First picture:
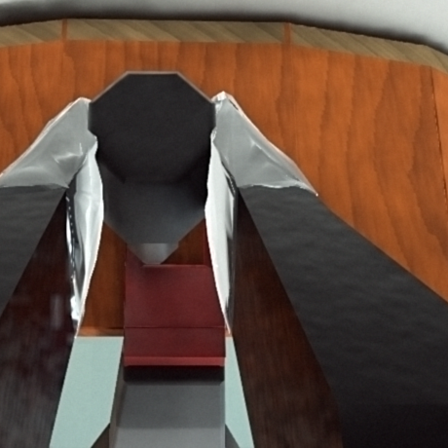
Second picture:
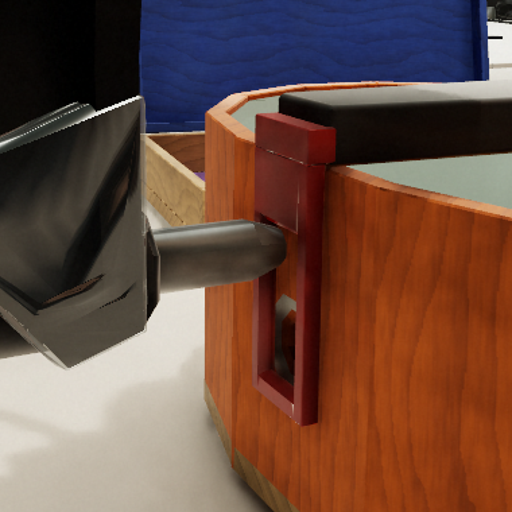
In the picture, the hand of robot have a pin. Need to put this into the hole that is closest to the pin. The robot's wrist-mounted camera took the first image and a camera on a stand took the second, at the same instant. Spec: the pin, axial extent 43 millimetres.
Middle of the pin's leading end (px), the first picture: (152, 249)
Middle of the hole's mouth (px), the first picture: (175, 195)
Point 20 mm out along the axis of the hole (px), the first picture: (178, 137)
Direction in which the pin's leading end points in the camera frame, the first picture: [-0.04, 0.52, 0.85]
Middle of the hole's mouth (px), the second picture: (276, 306)
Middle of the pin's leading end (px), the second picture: (278, 245)
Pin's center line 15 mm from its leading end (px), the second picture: (181, 258)
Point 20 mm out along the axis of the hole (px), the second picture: (149, 328)
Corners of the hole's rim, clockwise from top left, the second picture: (261, 217), (295, 234), (292, 397), (259, 371)
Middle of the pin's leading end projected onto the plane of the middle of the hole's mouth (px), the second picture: (290, 243)
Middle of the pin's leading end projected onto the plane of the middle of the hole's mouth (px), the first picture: (152, 254)

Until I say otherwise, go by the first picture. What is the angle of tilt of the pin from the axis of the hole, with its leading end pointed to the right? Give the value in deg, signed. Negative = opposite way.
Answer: 0

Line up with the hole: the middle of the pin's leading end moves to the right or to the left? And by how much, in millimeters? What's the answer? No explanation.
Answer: Right, 3 mm

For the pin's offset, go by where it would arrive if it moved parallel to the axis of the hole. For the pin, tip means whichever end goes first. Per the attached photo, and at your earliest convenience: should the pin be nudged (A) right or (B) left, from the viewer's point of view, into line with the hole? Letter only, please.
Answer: A

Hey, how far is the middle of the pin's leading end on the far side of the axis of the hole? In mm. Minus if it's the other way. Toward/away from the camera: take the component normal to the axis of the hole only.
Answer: -11

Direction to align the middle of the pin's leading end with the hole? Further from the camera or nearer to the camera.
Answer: Further

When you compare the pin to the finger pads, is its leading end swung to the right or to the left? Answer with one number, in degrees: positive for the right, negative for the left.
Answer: 0

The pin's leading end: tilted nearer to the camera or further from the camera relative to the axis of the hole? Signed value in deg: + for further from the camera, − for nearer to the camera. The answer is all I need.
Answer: +1

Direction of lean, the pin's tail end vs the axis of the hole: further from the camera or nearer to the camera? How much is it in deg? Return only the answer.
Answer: Nearer, 1°

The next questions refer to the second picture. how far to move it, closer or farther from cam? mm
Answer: farther, 7 mm
